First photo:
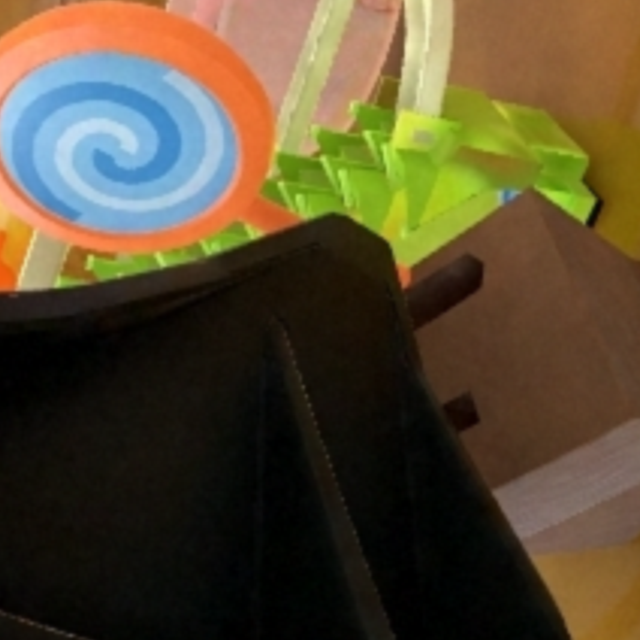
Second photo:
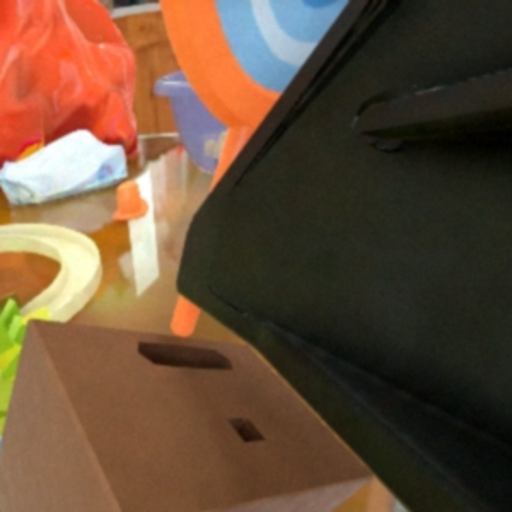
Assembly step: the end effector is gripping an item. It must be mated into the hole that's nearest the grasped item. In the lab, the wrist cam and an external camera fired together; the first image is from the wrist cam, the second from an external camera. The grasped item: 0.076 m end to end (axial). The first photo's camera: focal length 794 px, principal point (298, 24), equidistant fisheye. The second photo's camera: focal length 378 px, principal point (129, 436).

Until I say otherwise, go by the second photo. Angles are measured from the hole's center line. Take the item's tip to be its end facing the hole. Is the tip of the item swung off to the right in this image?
Yes.
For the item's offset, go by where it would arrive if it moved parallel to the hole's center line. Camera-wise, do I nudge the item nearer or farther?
nearer
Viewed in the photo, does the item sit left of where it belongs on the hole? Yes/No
Yes
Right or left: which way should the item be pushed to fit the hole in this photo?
It should be pushed to the right.
